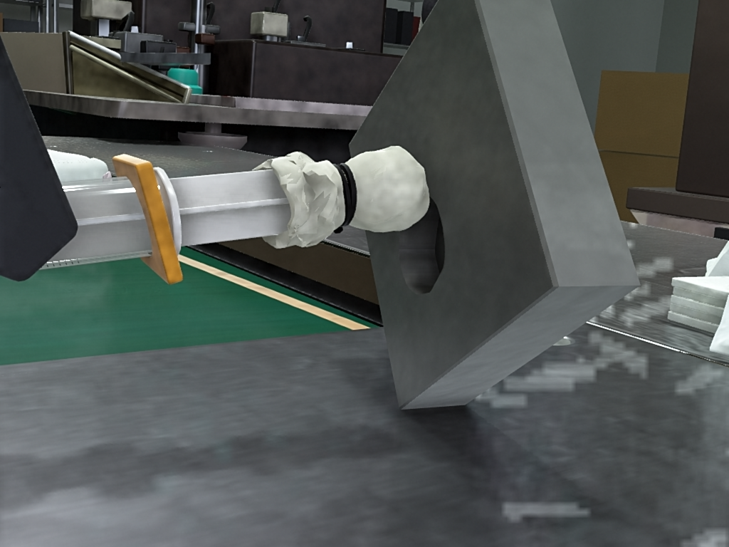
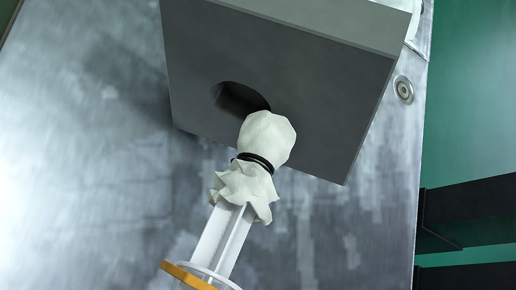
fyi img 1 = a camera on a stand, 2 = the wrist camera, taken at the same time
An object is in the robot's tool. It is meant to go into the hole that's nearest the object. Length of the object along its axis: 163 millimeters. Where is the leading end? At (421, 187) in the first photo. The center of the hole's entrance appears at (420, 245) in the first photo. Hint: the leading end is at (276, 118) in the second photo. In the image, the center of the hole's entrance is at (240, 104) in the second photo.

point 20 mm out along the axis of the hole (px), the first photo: (343, 244)
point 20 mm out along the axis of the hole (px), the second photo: (219, 147)
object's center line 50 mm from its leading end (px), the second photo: (219, 248)
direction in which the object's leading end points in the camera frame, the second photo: [0.37, -0.84, 0.40]
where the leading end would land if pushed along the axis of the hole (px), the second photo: (281, 107)
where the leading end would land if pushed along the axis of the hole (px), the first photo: (441, 188)
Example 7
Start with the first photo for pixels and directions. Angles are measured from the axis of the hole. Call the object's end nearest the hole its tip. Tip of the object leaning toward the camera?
No
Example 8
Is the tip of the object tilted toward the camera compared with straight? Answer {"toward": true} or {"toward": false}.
{"toward": false}
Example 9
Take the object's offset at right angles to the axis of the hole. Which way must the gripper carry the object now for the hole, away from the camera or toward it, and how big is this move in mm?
Away from the camera, 10.3 mm.
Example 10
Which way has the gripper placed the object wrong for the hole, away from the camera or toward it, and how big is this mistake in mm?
Toward the camera, 10.3 mm.
